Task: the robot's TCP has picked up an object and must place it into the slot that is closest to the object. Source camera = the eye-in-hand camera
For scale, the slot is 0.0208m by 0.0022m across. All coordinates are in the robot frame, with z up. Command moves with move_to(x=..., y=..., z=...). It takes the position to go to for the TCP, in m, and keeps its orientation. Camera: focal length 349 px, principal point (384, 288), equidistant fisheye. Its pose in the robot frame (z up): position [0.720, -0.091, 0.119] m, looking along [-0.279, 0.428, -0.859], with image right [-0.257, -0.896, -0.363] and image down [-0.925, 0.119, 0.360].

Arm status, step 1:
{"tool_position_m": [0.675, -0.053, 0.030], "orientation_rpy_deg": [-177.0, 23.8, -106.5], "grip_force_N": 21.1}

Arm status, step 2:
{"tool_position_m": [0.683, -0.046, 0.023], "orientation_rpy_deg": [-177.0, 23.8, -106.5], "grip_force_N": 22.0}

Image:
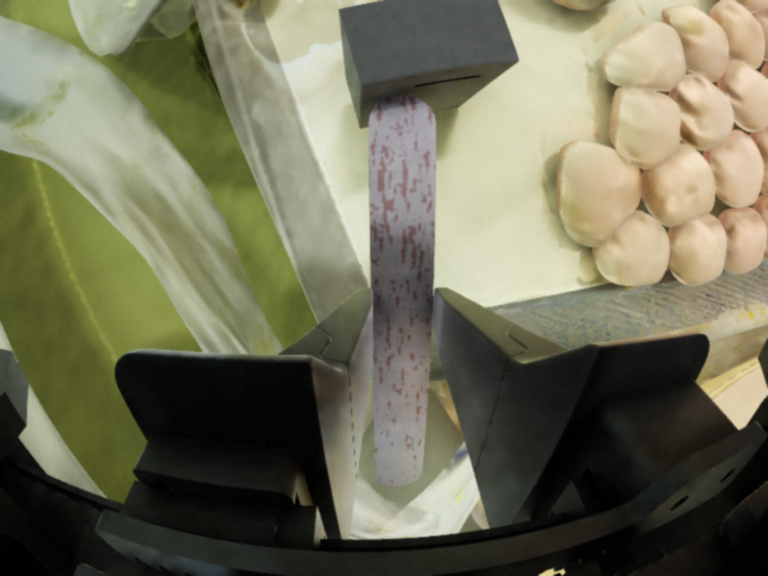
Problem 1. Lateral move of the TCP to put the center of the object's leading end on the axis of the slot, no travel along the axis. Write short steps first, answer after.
Now at [0.683, -0.046, 0.023]
Move by [0.000, -0.014, -0.003]
x: 0.683 + 0.000 = 0.683
y: -0.046 - 0.014 = -0.060
z: 0.023 - 0.003 = 0.020
So: move_to(x=0.683, y=-0.060, z=0.020)
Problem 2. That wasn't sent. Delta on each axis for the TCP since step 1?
[0.008, 0.007, -0.007]
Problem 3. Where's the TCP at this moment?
[0.683, -0.046, 0.023]
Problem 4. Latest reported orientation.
[-177.0, 23.8, -106.5]
